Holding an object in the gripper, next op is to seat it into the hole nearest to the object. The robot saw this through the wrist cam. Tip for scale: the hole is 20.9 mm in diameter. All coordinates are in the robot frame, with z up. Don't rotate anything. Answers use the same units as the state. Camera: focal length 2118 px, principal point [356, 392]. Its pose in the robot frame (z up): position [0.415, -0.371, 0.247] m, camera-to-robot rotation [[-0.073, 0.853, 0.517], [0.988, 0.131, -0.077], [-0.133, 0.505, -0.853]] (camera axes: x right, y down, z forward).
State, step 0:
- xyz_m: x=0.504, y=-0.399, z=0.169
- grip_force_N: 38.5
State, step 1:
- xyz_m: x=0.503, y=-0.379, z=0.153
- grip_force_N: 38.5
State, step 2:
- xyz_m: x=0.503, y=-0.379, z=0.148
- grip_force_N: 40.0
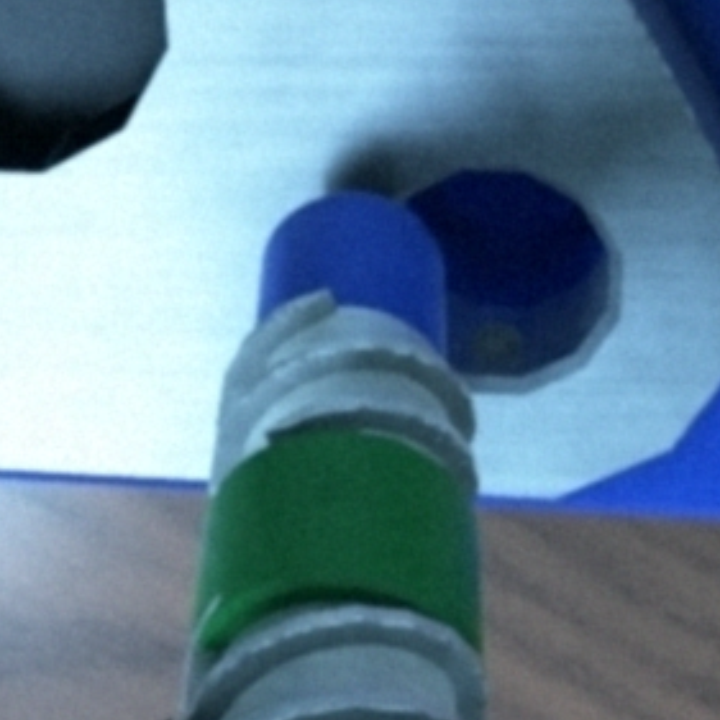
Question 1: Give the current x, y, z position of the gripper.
x=0.503, y=-0.379, z=0.148

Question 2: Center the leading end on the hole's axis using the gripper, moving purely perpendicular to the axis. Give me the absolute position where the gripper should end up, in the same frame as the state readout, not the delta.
x=0.506, y=-0.367, z=0.148
